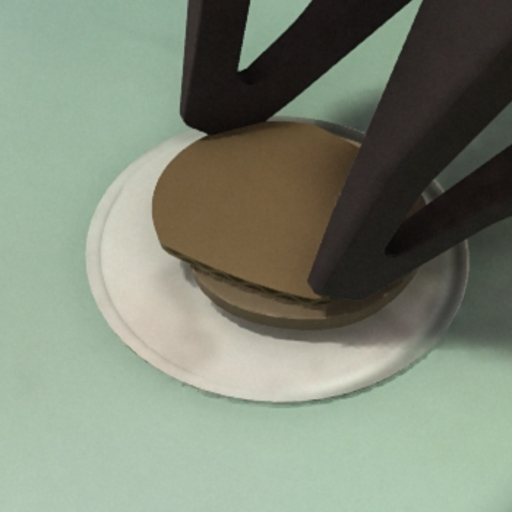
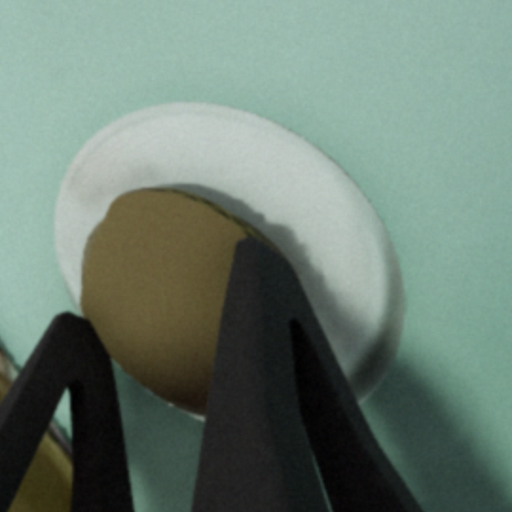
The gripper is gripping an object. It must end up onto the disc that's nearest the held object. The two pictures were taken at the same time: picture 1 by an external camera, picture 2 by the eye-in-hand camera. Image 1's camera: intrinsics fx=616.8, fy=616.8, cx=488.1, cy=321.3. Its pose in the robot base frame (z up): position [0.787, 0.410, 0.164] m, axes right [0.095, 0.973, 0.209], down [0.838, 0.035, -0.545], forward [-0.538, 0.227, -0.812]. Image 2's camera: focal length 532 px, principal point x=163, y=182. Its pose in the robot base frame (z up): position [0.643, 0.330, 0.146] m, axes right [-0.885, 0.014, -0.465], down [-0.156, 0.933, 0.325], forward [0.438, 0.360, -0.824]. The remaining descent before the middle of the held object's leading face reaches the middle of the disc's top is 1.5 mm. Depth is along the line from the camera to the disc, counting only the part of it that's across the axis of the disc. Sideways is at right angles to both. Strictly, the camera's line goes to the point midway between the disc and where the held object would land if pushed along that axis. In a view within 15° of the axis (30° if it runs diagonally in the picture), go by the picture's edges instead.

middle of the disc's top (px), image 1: x=308, y=215
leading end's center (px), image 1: x=286, y=211
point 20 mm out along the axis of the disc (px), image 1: x=305, y=147
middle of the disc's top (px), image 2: x=182, y=313
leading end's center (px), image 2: x=176, y=299
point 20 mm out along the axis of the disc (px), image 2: x=138, y=368
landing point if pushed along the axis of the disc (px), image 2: x=179, y=295
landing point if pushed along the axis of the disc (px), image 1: x=287, y=216

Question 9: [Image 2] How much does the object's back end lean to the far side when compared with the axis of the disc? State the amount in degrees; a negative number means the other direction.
1

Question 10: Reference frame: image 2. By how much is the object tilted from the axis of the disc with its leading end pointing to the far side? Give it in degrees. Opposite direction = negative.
-1

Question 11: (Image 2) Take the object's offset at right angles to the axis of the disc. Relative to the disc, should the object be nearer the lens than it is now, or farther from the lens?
Farther
